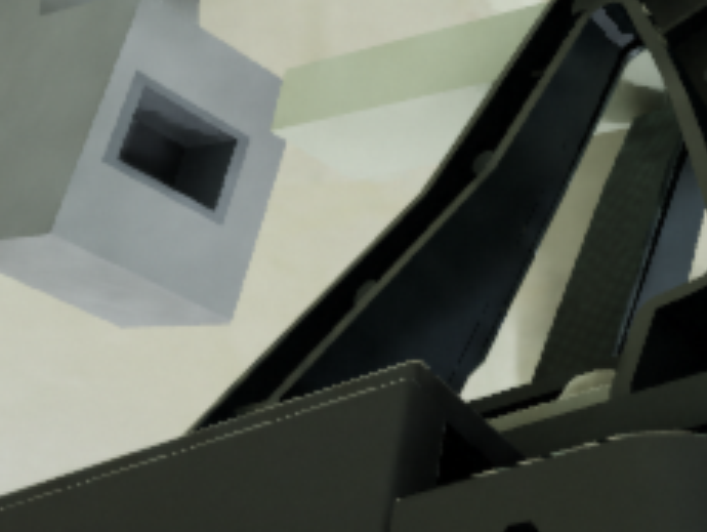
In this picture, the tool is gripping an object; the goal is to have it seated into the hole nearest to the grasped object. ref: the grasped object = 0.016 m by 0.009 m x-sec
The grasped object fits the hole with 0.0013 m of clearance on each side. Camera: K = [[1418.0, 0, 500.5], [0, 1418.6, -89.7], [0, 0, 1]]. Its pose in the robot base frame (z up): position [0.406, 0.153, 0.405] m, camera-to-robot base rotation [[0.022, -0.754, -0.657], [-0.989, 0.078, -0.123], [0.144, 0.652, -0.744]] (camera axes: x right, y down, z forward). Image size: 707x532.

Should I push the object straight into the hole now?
Not yet. Swing the object's tail end 3 degrees toward the bottom of the picture and 3 degrees to the near side, pivoting on its leading end. Then slide it straight in.
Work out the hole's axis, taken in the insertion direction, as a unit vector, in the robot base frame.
[-0.57, 0.70, -0.44]
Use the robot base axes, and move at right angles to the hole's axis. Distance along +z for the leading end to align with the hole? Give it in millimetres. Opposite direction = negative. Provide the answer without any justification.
0.4
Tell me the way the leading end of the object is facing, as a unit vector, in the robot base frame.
[-0.57, 0.73, -0.37]
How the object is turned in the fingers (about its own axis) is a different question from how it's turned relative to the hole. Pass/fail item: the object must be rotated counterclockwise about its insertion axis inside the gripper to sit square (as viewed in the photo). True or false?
False
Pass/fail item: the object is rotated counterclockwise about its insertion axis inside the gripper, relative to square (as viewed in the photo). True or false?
True
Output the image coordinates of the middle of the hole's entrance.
[180, 149]
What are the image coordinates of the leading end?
[319, 125]
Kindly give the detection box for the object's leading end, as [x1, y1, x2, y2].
[270, 69, 365, 180]
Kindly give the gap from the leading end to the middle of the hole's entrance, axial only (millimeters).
29.5 mm
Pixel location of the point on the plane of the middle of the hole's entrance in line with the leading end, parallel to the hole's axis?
[181, 146]
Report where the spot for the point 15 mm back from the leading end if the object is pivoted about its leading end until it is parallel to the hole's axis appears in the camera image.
[400, 112]
